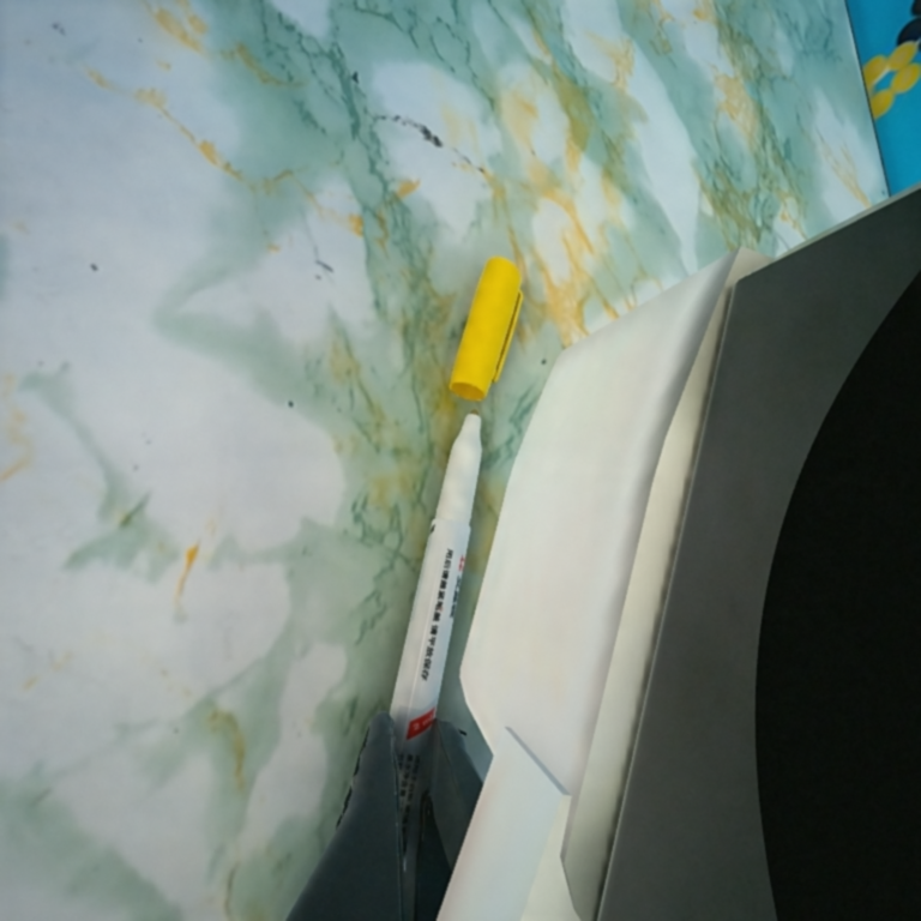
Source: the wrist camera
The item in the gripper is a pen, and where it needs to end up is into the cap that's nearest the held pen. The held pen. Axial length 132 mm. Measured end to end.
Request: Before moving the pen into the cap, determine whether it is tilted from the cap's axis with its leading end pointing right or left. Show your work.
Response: Leading end at (475, 409)
50 mm back along its center line: (437, 592)
If it were straight, that would be at (422, 588)
The difference has a component of 15.2 px right
At about 4.06 px/mm, that's 15.2 / 4.06 = 3.7 mm
Its tail end leans asin(3.7 / 50) = 4° that way, so its leading end points left
=> left
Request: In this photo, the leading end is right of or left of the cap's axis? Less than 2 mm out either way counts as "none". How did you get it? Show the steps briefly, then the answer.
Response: Leading end at (475, 409), cap at (467, 391)
Gap along the axis ≈ 4.6 mm
Pushed straight in, it lands at (479, 394)
Its miss has a component of 12.5 px right
Scale that way ≈ 3.6 px/mm
Offset = 12.5 / 3.6 = 3.5 mm
=> right
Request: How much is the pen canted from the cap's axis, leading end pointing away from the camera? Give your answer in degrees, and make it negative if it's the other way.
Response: +1
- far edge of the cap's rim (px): (465, 398)
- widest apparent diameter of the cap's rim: 33 px
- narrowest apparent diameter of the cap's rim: 14 px
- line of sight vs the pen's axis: 66°
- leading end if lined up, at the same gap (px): (463, 406)
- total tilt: 4°
